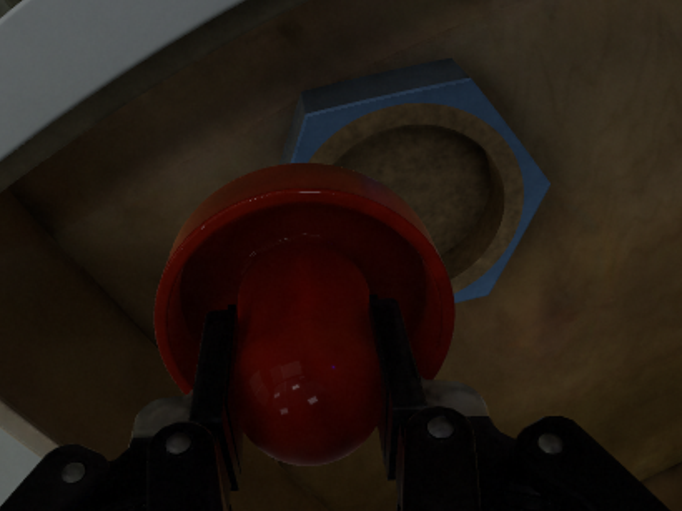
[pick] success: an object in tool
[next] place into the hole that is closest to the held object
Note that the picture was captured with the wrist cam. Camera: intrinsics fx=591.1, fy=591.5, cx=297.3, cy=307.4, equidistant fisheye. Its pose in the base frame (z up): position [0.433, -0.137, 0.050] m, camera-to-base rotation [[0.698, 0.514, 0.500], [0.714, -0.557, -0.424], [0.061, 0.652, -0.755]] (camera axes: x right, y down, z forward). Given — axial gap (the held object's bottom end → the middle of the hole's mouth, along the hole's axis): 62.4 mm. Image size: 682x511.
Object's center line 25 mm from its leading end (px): x=306, y=347
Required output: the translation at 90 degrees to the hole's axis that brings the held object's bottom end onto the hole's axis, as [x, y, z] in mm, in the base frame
[42.6, 21.5, 0.0]
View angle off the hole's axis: 35°
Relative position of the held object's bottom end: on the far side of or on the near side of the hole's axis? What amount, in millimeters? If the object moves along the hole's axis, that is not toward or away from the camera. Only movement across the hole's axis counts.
Near side, 27.4 mm
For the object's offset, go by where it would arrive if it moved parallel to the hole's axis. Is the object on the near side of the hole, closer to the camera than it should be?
Yes
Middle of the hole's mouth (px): x=411, y=216
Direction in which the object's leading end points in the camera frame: [-0.02, -0.52, 0.85]
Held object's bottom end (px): x=303, y=293
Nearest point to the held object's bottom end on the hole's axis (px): x=454, y=328
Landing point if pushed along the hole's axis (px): x=291, y=182
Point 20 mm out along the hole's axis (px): x=423, y=246
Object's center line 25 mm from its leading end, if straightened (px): x=310, y=360
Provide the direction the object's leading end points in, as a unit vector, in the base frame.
[0.15, -0.08, -0.99]
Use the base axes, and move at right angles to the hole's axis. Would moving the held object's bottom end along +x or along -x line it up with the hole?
+x
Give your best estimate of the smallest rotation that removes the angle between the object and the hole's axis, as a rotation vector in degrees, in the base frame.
[5, 8, 0]
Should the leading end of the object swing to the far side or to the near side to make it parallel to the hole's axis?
Near side
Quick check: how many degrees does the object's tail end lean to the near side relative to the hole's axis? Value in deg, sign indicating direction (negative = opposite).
10
